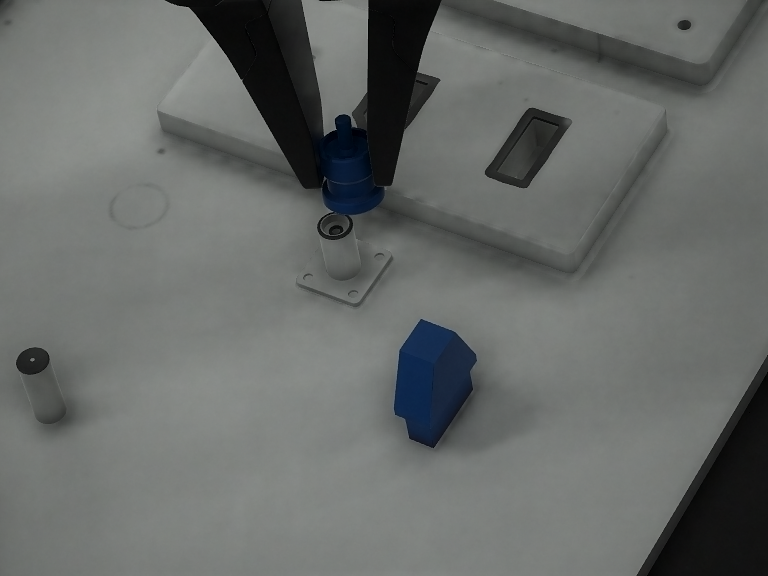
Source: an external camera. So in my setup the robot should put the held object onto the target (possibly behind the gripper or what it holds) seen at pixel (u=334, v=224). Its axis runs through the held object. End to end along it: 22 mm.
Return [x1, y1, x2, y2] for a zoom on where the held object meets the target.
[270, 90, 490, 310]
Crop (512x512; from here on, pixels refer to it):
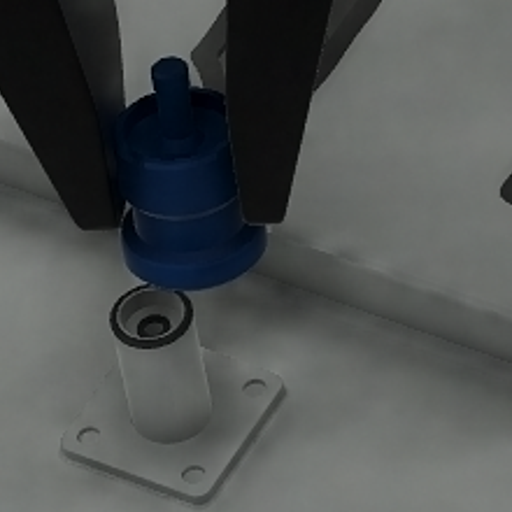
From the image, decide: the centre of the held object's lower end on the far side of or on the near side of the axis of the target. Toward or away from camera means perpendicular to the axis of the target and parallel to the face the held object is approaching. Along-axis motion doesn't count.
Near side
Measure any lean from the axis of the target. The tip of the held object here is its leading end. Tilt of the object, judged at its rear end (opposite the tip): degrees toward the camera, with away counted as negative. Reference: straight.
-11°
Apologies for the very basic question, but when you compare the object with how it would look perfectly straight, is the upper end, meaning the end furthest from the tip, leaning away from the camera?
Yes
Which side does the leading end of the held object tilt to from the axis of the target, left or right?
Left
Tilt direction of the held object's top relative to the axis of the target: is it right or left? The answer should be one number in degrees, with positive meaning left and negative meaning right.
-2
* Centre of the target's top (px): (150, 313)
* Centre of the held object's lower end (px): (195, 248)
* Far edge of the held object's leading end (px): (186, 205)
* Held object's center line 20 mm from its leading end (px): (170, 85)
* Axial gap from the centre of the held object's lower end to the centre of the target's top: 10.1 mm
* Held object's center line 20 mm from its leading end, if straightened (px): (167, 112)
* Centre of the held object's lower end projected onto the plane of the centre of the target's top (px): (209, 315)
